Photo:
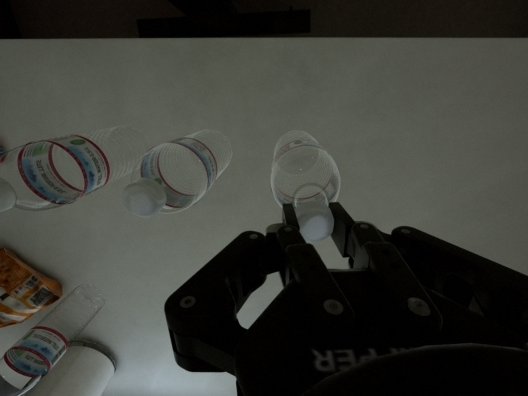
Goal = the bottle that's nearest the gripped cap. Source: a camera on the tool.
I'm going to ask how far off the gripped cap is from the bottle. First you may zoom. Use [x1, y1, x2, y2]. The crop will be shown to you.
[270, 160, 370, 260]
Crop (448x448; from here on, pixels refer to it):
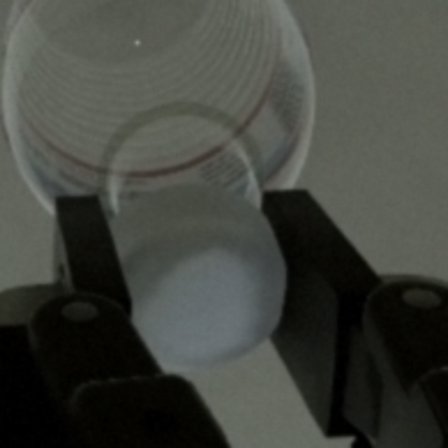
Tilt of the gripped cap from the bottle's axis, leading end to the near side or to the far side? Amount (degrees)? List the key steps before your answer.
Leading end at [183, 259]
10 mm back along its center line: [195, 298]
If it were straight, that would be at [191, 290]
The difference has a component of 8.8 px to the far side
At about 5.94 px/mm, that's 8.8 / 5.94 = 1.5 mm
Its rear end leans asin(1.5 / 10) = 9° that way, so its leading end points to the near side
So: 9° to the near side
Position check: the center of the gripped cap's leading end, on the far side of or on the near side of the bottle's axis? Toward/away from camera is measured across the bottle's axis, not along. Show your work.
Leading end at [183, 259], bottle at [188, 208]
Gap along the axis ≈ 3.3 mm
Pushed straight on, it lands at [180, 249]
Its miss has a component of 37.9 px to the far side
Scale that way ≈ 5.7 px/mm
Offset = 37.9 / 5.7 = 6.6 mm
So: Far side
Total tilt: 9°
